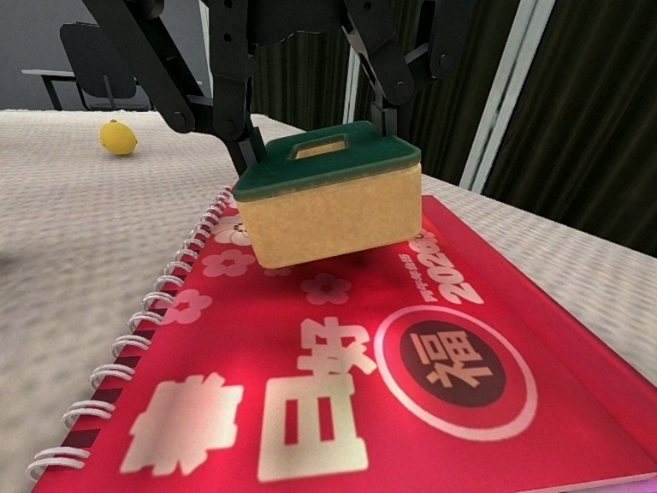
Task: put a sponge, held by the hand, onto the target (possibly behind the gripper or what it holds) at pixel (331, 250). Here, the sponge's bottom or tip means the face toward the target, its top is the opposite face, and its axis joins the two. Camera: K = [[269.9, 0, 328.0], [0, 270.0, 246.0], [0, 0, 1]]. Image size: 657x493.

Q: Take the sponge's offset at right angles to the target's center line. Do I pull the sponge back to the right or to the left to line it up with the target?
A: right

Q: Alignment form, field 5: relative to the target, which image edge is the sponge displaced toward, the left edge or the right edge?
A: Left edge

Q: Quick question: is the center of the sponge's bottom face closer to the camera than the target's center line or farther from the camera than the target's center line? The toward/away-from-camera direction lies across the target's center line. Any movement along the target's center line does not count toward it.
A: Farther

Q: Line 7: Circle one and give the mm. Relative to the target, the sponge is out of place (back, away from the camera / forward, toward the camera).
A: Back, away from the camera, 20 mm

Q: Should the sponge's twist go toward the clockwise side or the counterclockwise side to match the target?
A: counterclockwise

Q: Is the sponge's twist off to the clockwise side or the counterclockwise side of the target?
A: clockwise

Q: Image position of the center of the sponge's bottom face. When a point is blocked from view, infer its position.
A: (331, 203)

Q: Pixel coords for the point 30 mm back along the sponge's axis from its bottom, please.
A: (320, 149)

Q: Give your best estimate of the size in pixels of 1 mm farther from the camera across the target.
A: 1.0

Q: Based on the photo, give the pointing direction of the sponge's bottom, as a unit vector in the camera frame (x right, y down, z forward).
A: [0.18, 0.84, 0.51]

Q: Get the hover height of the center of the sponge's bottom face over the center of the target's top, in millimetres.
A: 19 mm

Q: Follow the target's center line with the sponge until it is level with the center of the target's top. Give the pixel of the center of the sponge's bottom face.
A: (328, 233)
